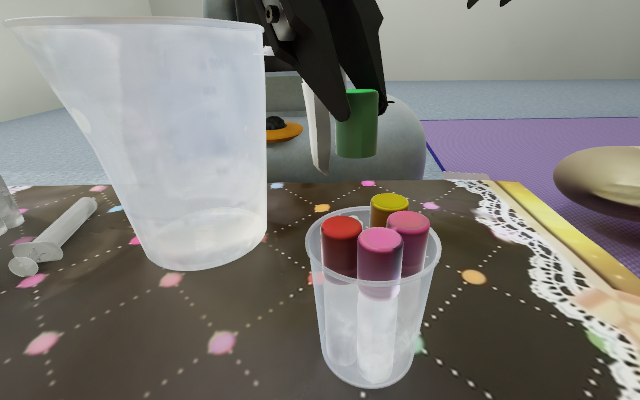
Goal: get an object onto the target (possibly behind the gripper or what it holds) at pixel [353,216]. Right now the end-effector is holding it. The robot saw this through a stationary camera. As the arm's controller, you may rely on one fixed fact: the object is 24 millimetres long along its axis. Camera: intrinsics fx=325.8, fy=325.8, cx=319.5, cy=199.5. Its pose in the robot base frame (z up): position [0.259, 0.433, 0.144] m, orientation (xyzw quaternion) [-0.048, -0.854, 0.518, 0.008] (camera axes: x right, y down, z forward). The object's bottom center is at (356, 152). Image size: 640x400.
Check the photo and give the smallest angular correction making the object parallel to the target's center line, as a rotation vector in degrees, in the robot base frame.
[-4, 0, 0]
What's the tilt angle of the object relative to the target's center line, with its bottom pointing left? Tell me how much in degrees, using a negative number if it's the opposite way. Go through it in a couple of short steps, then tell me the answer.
Bottom at (356, 152)
20 mm back along its center line: (356, 100)
If it were straight, that would be at (357, 101)
The difference has a component of 0.9 px left
At about 2.7 px/mm, that's 0.9 / 2.7 = 0.3 mm
Its rear end leans asin(0.3 / 20) = 1° that way, so its bottom points right
=> -1
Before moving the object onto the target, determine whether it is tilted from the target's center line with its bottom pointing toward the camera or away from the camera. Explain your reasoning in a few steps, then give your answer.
If it were straight, the object would be seen about 71° from end-on
It's seen about 74° from end-on
Its rear end leans 74 - 71 = 3° away from the camera, so its bottom points toward the camera
=> Toward
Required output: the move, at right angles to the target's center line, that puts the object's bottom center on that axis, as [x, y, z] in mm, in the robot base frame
[0.7, -1.7, 0.0]
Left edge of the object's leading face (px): (335, 153)
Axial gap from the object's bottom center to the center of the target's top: 30.6 mm
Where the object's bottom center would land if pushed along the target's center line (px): (355, 218)
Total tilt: 4 deg
